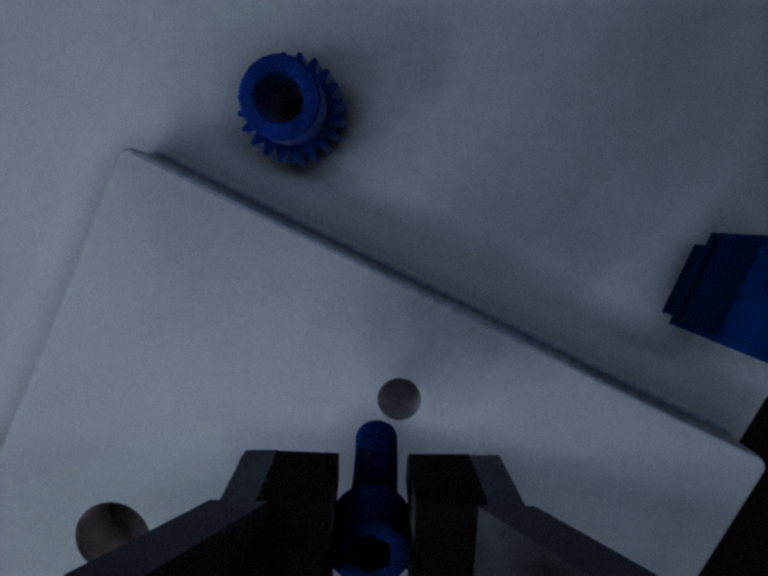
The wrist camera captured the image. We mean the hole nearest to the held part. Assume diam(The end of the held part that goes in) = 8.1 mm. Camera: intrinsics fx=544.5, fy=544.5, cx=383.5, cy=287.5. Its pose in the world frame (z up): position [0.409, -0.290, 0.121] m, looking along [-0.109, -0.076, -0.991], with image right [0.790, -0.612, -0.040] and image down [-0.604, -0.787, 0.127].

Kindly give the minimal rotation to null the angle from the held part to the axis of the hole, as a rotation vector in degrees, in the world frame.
[-12, 8, 0]
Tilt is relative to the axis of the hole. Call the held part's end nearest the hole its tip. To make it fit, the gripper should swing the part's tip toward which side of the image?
Right
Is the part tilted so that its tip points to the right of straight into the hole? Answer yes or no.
no
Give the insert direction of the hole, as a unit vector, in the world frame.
[0.00, 0.00, -1.00]
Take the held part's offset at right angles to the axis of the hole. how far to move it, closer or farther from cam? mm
closer, 3.9 mm
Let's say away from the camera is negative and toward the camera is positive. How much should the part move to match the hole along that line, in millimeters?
+3.9 mm
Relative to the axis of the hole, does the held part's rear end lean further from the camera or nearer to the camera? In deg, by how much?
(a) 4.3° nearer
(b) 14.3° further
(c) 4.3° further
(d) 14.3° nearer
b
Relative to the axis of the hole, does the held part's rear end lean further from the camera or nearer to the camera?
further
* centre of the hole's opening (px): (399, 399)
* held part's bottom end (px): (376, 435)
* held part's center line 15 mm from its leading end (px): (373, 490)
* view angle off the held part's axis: 37.0°
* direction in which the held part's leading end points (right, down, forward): [0.02, -0.37, 0.93]
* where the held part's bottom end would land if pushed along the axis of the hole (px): (379, 415)
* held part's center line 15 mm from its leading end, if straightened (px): (371, 470)
